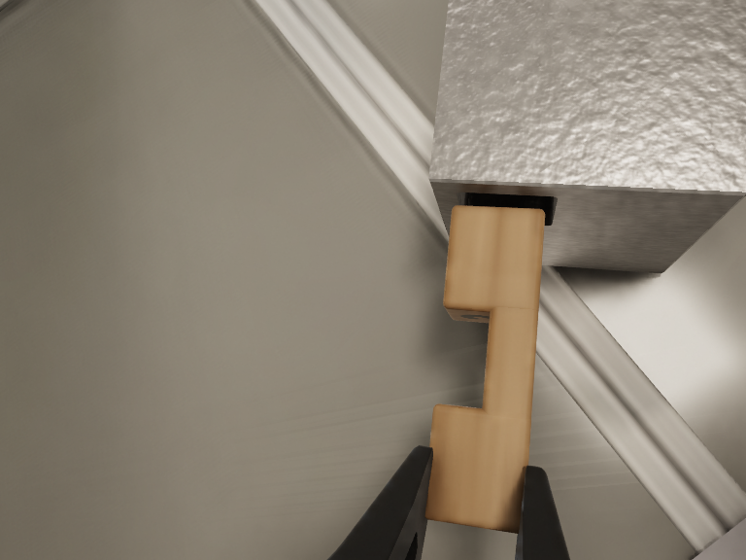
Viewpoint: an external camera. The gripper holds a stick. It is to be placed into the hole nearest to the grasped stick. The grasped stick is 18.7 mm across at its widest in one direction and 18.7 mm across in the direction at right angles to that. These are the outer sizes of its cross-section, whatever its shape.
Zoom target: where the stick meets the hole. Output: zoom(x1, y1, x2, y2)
zoom(270, 110, 700, 540)
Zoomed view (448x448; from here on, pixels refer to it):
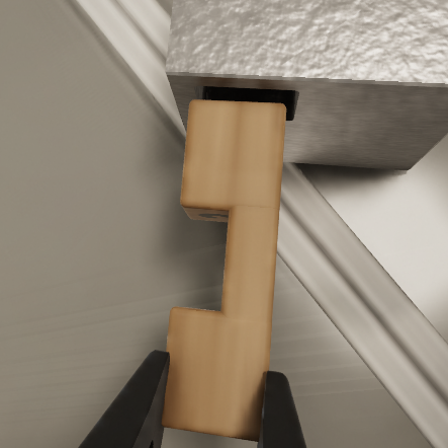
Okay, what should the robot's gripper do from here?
Shift the stick 1 mm right and 4 mm away from the camera. Then push it straight in.
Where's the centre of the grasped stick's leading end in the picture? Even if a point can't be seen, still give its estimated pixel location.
(238, 113)
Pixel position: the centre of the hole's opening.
(246, 104)
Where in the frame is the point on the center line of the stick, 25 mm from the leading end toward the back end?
(228, 233)
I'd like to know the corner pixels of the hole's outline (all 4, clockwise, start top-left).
(193, 85), (299, 90), (293, 121), (200, 115)
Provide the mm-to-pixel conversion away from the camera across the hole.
1.4
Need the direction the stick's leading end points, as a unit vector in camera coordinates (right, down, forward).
[0.11, -0.98, 0.18]
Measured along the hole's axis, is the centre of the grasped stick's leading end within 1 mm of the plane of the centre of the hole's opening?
no
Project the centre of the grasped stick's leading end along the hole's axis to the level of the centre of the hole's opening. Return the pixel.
(239, 97)
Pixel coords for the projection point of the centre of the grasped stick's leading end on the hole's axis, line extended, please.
(244, 120)
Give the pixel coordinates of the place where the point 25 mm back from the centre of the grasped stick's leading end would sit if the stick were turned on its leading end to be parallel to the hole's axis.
(227, 233)
